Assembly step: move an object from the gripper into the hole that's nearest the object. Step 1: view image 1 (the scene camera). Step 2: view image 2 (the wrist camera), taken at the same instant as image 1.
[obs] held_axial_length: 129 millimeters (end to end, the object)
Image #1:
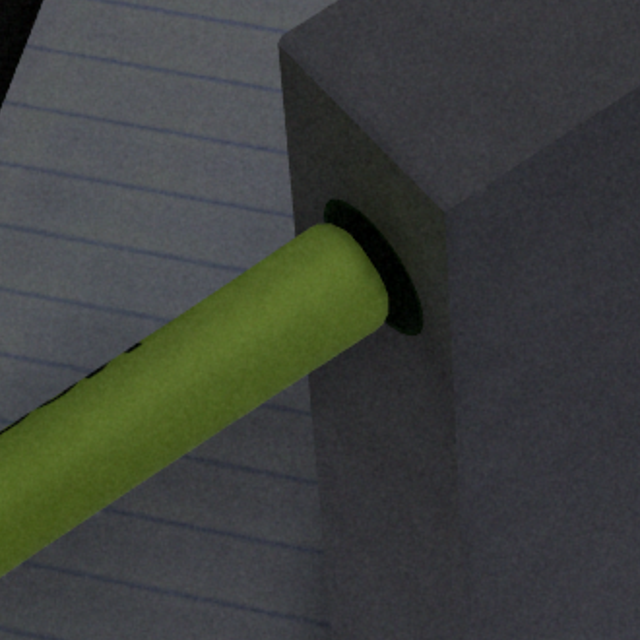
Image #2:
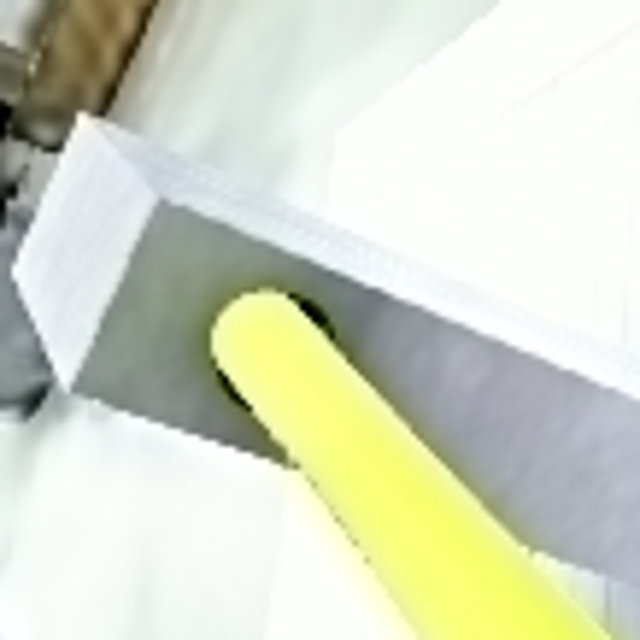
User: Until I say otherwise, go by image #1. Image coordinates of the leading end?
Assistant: [365, 264]

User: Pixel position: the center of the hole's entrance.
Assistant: [373, 267]

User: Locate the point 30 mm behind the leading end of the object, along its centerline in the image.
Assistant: [86, 445]

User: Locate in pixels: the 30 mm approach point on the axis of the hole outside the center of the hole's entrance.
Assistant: [106, 442]

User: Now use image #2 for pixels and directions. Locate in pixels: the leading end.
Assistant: [252, 329]

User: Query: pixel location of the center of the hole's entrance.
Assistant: [276, 354]

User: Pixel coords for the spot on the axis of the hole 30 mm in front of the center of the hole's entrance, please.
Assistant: [370, 463]

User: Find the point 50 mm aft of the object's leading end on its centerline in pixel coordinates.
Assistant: [466, 592]

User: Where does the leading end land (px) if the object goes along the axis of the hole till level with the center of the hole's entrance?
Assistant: [246, 321]

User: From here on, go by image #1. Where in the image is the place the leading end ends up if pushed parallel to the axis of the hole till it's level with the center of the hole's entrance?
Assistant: [386, 250]

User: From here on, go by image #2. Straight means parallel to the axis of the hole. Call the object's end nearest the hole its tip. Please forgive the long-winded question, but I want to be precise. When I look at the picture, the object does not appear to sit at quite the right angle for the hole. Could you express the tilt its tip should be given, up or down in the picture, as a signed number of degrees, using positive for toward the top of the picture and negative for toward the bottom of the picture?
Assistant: -7°

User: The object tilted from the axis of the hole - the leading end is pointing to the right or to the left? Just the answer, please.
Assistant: left

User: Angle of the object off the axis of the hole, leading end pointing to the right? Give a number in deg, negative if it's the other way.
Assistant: -4

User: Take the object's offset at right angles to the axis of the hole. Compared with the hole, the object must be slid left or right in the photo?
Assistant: Right

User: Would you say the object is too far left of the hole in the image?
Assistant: Yes

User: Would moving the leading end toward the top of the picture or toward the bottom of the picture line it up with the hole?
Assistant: down

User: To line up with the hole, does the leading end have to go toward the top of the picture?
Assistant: no

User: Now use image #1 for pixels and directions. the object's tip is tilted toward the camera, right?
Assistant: yes

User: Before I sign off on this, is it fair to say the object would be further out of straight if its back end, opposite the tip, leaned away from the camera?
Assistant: Yes
